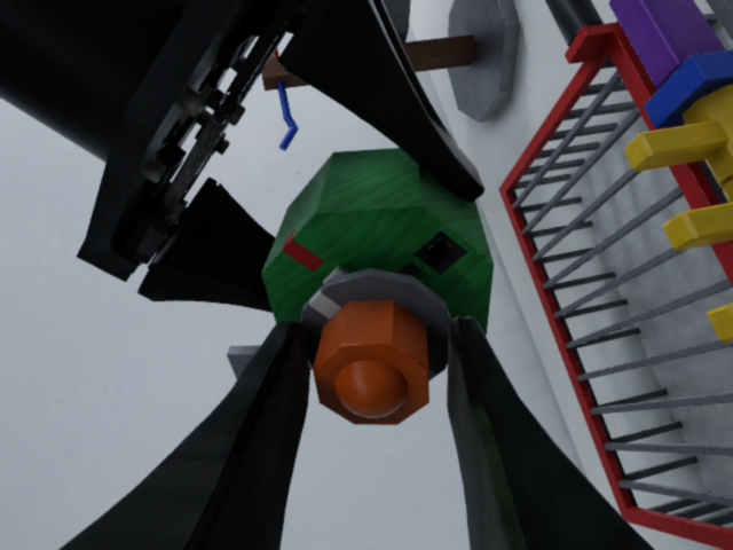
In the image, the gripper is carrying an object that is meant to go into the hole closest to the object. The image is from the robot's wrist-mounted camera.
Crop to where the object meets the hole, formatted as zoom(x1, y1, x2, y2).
zoom(260, 190, 550, 480)
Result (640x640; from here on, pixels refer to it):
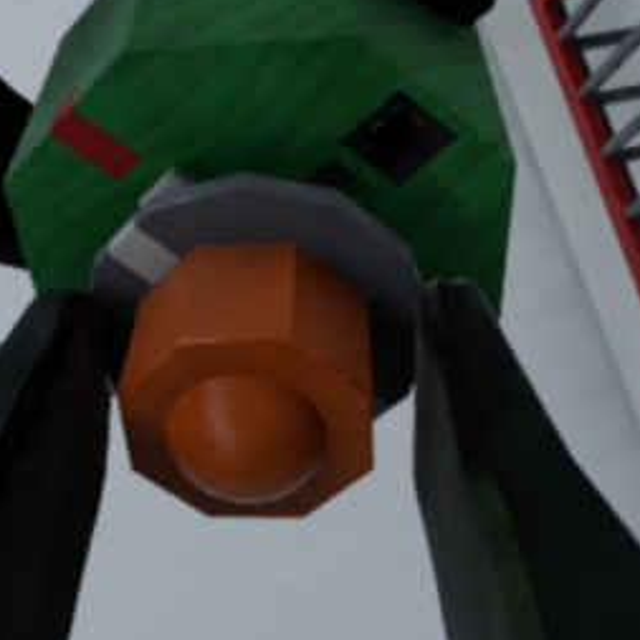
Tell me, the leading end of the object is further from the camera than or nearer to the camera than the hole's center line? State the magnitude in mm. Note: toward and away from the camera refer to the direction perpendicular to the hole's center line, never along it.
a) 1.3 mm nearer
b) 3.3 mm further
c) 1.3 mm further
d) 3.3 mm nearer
d
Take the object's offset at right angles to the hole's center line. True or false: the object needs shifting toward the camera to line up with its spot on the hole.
False
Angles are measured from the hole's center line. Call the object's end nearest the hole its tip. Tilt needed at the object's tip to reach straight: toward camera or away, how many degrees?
Toward, 5°
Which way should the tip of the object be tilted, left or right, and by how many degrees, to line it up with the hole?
Left, 2 degrees
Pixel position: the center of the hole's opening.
[261, 254]
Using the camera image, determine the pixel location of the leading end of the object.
[262, 253]
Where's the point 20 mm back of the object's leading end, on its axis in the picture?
[253, 357]
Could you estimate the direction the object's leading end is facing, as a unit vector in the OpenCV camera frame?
[0.08, -0.53, 0.84]
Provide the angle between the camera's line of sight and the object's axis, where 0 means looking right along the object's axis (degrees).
36
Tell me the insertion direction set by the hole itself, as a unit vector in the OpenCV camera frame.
[0.05, -0.61, 0.79]
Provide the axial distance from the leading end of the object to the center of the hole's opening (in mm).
3.5
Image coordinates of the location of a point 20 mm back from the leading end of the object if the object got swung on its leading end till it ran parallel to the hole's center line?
[257, 368]
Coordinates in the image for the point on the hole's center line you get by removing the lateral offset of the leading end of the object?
[260, 272]
